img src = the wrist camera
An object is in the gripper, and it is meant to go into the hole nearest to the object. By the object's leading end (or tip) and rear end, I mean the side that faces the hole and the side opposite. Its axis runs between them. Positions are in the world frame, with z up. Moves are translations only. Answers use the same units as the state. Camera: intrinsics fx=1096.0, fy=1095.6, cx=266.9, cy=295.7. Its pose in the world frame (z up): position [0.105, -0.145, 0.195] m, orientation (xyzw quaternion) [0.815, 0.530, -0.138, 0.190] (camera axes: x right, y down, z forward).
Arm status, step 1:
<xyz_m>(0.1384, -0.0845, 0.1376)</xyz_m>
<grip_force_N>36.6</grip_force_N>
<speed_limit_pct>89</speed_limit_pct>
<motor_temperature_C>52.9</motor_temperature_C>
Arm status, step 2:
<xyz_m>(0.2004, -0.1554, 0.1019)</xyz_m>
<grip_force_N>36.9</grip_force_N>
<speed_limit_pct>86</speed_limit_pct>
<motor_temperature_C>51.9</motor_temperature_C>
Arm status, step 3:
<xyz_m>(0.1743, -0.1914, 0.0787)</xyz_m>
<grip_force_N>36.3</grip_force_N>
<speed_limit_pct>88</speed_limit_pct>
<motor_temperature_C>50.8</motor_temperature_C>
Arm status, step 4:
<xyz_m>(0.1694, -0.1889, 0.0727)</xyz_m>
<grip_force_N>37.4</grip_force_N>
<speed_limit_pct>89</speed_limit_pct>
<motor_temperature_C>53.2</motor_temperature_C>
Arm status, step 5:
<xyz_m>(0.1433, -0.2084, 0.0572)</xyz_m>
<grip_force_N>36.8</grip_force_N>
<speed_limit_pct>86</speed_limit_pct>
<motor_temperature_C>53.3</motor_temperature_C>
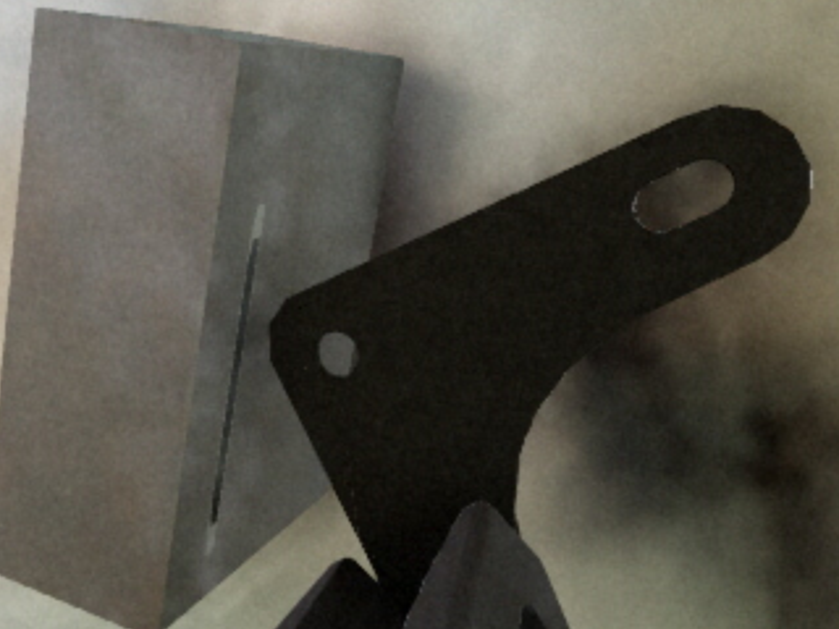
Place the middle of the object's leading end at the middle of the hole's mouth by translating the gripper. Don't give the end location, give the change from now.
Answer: (0.0065, -0.0109, -0.0019)
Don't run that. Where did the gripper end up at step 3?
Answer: (0.1743, -0.1914, 0.0787)
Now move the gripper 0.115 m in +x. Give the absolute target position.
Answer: (0.2583, -0.2084, 0.0572)
